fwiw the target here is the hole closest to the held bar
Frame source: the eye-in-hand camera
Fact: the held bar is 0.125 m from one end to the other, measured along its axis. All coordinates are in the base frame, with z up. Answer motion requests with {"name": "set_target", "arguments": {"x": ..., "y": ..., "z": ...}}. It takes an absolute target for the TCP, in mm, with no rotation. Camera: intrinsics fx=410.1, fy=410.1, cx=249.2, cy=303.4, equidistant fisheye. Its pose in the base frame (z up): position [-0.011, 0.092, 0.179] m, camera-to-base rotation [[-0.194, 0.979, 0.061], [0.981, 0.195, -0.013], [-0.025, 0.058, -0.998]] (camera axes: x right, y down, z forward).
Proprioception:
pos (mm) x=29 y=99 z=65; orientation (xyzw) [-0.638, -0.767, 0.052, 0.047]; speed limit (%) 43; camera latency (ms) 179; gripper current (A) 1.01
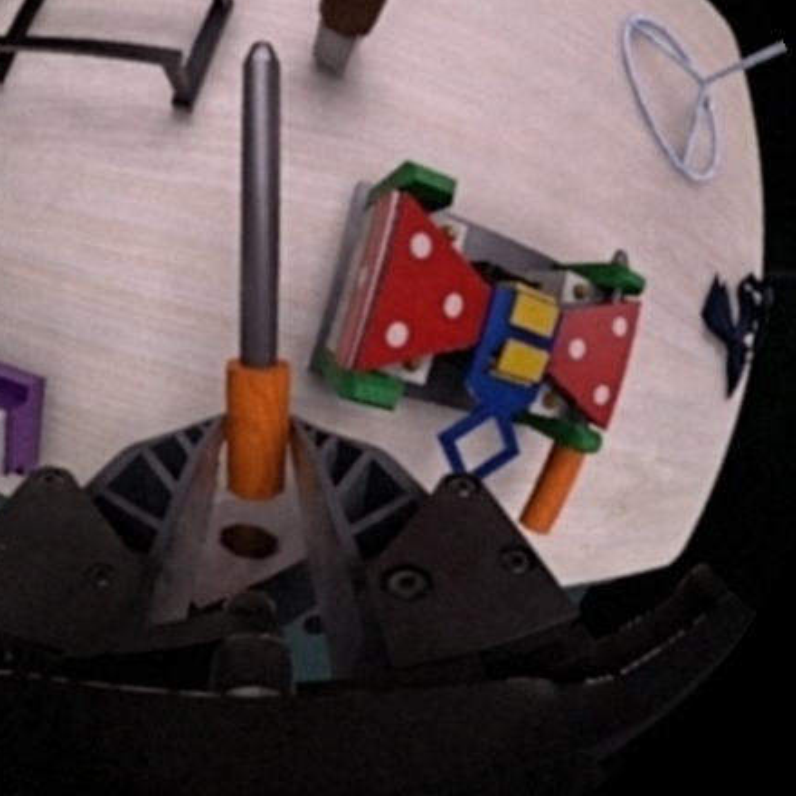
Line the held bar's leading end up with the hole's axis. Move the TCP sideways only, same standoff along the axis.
{"name": "set_target", "arguments": {"x": 29, "y": 101, "z": 68}}
